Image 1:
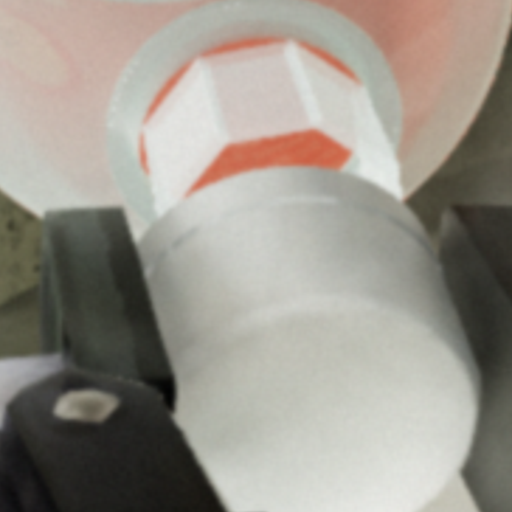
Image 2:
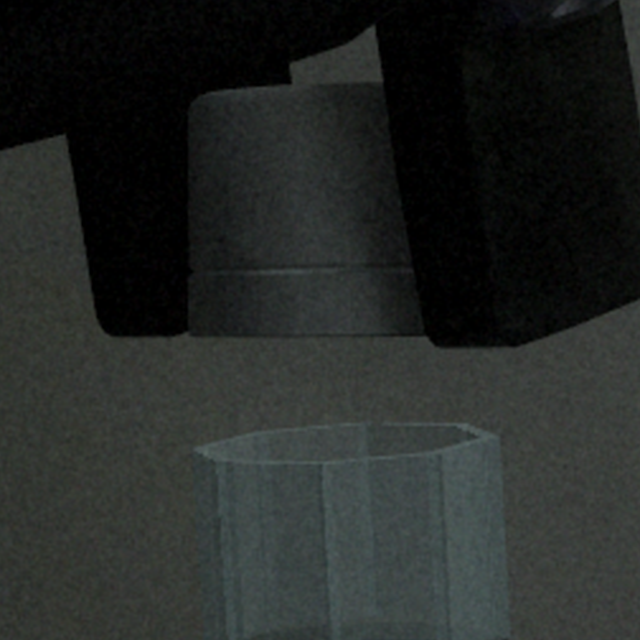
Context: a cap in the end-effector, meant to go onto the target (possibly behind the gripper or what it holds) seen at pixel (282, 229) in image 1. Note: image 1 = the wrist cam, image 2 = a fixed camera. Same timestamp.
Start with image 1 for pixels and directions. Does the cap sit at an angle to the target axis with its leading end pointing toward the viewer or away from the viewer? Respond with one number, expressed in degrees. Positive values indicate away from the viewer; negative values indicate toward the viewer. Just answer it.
-6
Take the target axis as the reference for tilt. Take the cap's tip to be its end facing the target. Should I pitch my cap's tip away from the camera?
Yes.
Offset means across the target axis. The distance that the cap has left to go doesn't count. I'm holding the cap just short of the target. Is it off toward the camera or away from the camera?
It's off away from the camera.
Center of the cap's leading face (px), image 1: (275, 296)
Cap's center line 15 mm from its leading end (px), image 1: (304, 400)
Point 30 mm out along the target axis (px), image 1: (337, 409)
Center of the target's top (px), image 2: (345, 441)
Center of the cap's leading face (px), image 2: (375, 335)
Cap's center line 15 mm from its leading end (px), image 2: (373, 154)
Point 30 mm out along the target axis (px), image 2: (325, 78)
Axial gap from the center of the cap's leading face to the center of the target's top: 9 mm
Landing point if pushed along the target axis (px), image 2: (381, 439)
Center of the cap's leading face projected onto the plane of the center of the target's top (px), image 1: (262, 249)
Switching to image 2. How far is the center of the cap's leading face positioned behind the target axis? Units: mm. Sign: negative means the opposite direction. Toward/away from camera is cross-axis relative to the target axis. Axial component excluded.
1
